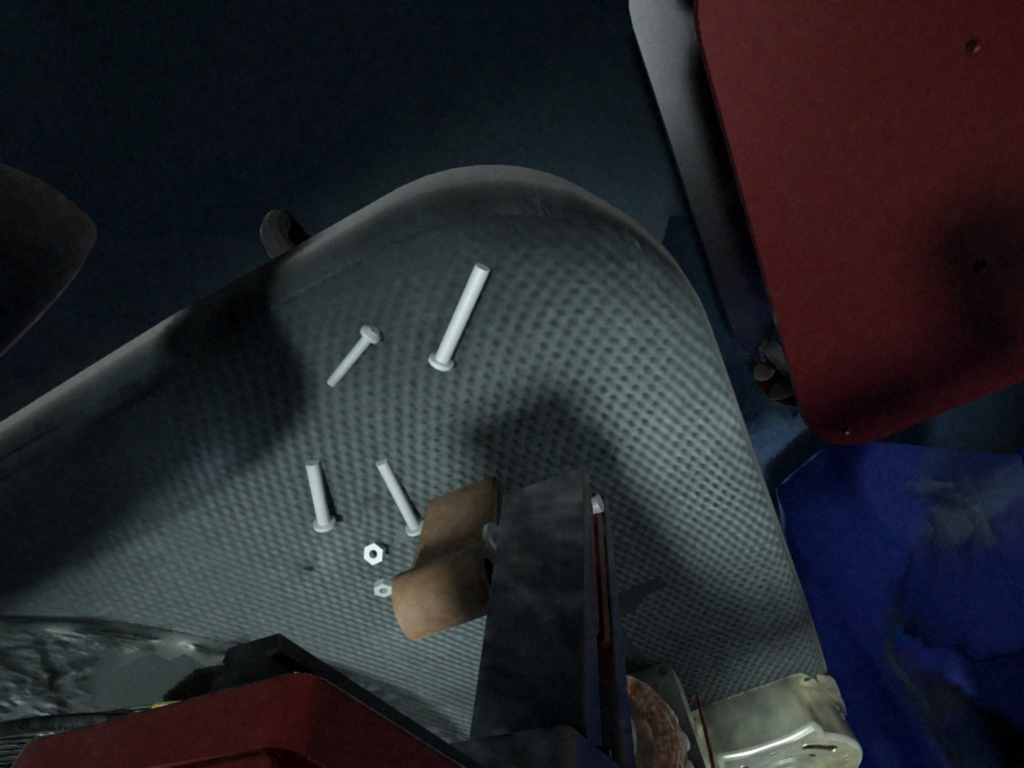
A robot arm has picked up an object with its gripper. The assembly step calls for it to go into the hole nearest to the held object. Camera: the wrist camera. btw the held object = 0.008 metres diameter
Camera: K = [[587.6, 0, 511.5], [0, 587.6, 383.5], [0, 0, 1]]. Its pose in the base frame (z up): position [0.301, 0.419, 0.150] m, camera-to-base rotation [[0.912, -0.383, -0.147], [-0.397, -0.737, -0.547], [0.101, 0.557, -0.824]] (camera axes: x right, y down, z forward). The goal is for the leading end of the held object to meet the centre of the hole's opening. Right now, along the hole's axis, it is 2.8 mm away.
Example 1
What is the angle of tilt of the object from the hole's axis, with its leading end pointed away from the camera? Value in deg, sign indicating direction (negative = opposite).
13

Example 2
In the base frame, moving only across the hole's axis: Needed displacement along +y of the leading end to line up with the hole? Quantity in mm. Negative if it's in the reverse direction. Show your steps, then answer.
Move down in the image ≈ 9.8 mm, along [0.00, -0.66, 0.75]
Move farther from the camera ≈ 2.4 mm, along [0.00, -0.75, -0.66]
y: 9.8 × -0.66 + 2.4 × -0.75 = -8.3 mm
=> -8.3

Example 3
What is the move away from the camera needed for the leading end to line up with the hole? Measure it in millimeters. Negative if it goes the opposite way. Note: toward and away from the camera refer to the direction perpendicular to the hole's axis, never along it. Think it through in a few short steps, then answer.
Leading end at (487, 538), hole at (491, 575)
Gap along the axis ≈ 2.8 mm
Pushed straight in, it lands at (478, 542)
Its miss has a component of 2.5 px closer to the camera
Scale that way ≈ 1.04 px/mm
Offset = 2.5 / 1.04 = 2.4 mm
=> 2.4

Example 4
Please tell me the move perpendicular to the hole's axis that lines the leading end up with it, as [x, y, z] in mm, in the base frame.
[0.0, -8.3, 5.7]

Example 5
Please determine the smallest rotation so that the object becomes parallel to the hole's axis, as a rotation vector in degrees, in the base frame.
[0, 11, -7]

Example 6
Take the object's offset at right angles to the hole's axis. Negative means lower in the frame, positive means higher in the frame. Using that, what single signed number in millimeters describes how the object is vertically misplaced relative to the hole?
+9.8 mm

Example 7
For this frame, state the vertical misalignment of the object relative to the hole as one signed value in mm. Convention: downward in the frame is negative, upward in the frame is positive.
+9.8 mm

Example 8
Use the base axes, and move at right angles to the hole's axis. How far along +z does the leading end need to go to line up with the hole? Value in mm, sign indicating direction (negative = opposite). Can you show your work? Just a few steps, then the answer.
Move down in the image ≈ 9.8 mm, along [0.00, -0.66, 0.75]
Move farther from the camera ≈ 2.4 mm, along [0.00, -0.75, -0.66]
z: 9.8 × 0.75 + 2.4 × -0.66 = 5.8 mm
=> 5.8

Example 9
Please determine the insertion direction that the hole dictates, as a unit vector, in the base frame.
[-1.00, 0.00, 0.00]
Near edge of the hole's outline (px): (486, 577)
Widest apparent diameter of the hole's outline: 38 px
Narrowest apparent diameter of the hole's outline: 11 px
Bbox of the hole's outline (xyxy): [484, 557, 499, 593]
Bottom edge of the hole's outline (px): (497, 593)
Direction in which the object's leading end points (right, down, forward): [-0.86, 0.36, 0.37]
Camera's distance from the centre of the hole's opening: 17.4 cm
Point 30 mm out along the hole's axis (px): (590, 538)
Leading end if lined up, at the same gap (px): (500, 572)
